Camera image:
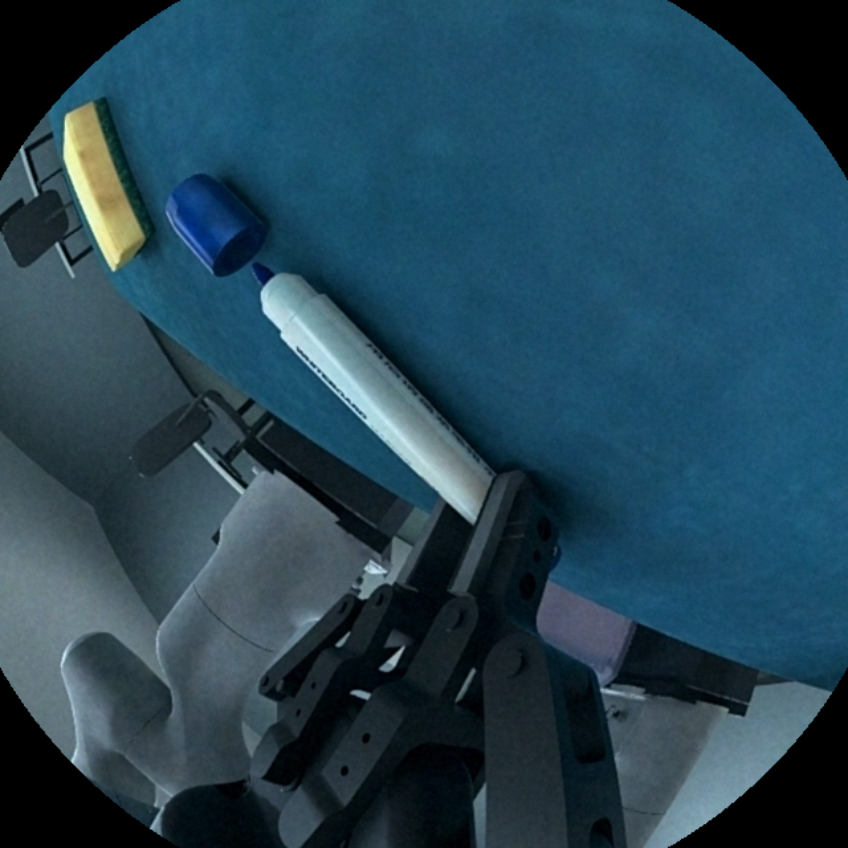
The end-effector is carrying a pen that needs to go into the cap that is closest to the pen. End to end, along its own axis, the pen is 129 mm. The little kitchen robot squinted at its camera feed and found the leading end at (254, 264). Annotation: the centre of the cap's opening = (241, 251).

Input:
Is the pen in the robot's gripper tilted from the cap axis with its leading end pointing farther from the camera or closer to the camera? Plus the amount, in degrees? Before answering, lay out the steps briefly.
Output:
If it were straight, the pen would be seen about 67° from end-on
It's seen about 66° from end-on
Its back end leans 67 - 66 = 1° closer to the camera, so its leading end points farther from the camera
So: farther, 1°
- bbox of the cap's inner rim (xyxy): [221, 232, 260, 270]
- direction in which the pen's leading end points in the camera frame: [-0.67, -0.69, -0.26]
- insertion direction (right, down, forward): [-0.66, -0.69, -0.28]
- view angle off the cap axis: 63°
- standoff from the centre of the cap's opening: 7.1 mm
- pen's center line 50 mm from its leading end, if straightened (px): (381, 398)
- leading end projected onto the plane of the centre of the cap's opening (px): (239, 248)
